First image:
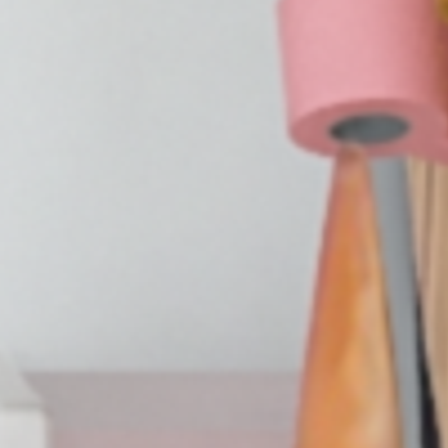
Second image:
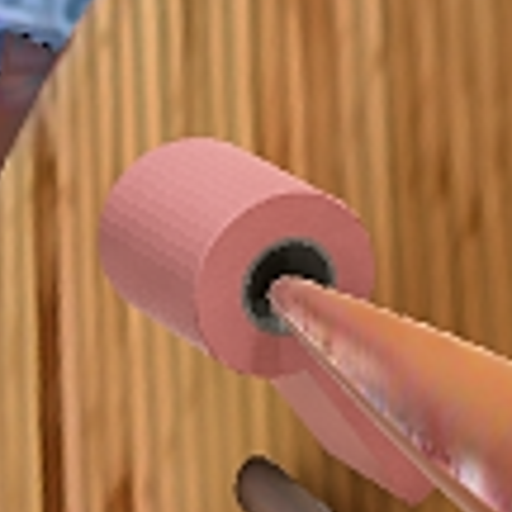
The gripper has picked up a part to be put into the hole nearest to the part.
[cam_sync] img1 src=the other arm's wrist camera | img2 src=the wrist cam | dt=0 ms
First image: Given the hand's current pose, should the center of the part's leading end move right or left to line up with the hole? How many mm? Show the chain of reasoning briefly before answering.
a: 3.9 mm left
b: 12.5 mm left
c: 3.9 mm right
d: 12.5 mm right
Leading end at [351, 144], hole at [369, 129]
Gap along the axis ≈ 3.1 mm
Pushed straight in, it lands at [350, 130]
Its miss has a component of 18.9 px left
Scale that way ≈ 4.87 px/mm
Offset = 18.9 / 4.87 = 3.9 mm
Answer: c
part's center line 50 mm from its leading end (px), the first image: [348, 380]
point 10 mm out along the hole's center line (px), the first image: [374, 175]
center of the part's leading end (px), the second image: [280, 290]
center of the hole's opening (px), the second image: [290, 286]
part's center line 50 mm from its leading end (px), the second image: [449, 405]
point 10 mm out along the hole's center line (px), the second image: [326, 307]
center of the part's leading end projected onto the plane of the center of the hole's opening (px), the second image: [269, 284]

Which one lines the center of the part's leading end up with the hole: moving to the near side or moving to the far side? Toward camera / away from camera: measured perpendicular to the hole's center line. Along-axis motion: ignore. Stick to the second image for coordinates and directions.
far side
